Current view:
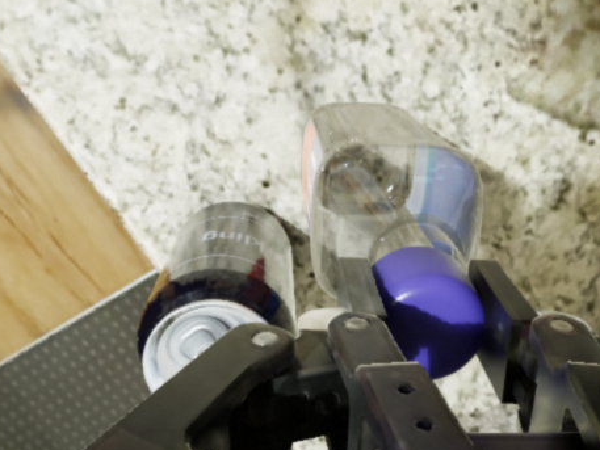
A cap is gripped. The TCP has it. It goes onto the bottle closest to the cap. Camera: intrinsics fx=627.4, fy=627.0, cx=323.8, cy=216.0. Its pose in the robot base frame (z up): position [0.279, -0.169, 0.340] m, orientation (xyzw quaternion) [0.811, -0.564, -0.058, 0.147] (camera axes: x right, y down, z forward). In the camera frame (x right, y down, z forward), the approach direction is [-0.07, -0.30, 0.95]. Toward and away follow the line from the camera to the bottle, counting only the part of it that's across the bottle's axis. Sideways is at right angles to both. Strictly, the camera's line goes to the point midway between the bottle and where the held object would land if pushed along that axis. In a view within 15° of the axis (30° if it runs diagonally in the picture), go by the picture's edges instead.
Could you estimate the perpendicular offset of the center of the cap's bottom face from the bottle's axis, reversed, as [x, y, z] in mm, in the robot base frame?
[2.1, -6.0, 0.0]

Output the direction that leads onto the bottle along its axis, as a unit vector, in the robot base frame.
[0.00, 0.00, -1.00]

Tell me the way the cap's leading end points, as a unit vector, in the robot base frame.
[0.06, 0.02, -1.00]

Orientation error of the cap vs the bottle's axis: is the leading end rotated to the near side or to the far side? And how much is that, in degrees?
Near side, 3°

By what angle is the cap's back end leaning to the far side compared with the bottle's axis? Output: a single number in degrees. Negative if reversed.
+3

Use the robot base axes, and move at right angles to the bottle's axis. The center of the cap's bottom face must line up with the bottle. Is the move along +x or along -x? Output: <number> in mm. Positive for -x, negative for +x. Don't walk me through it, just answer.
-2

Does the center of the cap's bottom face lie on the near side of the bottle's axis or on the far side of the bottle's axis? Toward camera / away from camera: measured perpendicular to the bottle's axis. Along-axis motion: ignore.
Near side

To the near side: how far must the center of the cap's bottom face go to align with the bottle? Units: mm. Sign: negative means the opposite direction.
-3

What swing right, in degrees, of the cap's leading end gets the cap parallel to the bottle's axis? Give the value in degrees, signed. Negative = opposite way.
-2

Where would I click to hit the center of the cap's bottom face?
[413, 297]

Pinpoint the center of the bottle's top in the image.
[426, 280]

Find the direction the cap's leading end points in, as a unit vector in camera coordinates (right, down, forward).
[-0.07, -0.36, 0.93]

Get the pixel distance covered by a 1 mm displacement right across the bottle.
3.4

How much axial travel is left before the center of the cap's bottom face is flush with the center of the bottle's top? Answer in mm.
12 mm

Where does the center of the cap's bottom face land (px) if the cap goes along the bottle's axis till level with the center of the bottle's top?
[405, 280]
